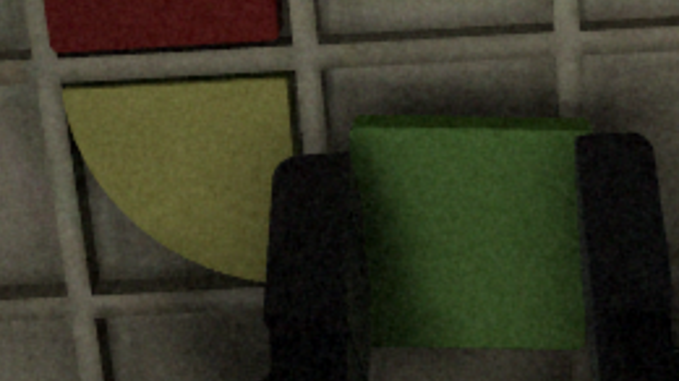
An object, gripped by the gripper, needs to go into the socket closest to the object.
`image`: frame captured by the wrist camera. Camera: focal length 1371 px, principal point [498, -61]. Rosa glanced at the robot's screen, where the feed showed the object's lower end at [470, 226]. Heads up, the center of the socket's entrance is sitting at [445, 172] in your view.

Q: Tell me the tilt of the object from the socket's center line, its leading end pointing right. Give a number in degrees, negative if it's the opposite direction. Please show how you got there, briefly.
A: Leading end at [470, 226]
10 mm back along its center line: [469, 269]
If it were straight, that would be at [468, 269]
The difference has a component of 1.0 px right
At about 9.74 px/mm, that's 1.0 / 9.74 = 0.1 mm
Its rear end leans asin(0.1 / 10) = 1° that way, so its leading end points left
Final answer: -1
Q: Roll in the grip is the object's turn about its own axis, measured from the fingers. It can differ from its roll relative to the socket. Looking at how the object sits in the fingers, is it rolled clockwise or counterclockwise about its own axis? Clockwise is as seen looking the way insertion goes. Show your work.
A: Across its leading end, its midline runs from [352, 224] to [587, 228]
Square in the fingers, that would run from [353, 234] to [587, 217]
So it's rolled about 6° clockwise
Final answer: clockwise
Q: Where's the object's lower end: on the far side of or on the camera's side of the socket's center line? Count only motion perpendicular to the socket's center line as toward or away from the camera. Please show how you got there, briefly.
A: Leading end at [470, 226], socket at [445, 172]
Gap along the axis ≈ 7.4 mm
Pushed straight in, it lands at [471, 197]
Its miss has a component of 23.5 px away from the camera
Scale that way ≈ 8.07 px/mm
Offset = 23.5 / 8.07 = 2.9 mm
Final answer: far side
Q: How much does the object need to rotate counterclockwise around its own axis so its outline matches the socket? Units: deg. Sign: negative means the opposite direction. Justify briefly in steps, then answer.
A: Across its leading end, its midline runs from [352, 224] to [587, 228]
Matched to the socket, that would run from [353, 232] to [587, 219]
So it's rolled about 5° clockwise
Final answer: 5
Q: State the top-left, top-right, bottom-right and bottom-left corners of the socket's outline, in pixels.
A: [319, 68], [557, 55], [567, 272], [339, 284]
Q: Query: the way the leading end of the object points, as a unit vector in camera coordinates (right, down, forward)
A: [-0.01, -0.24, 0.97]
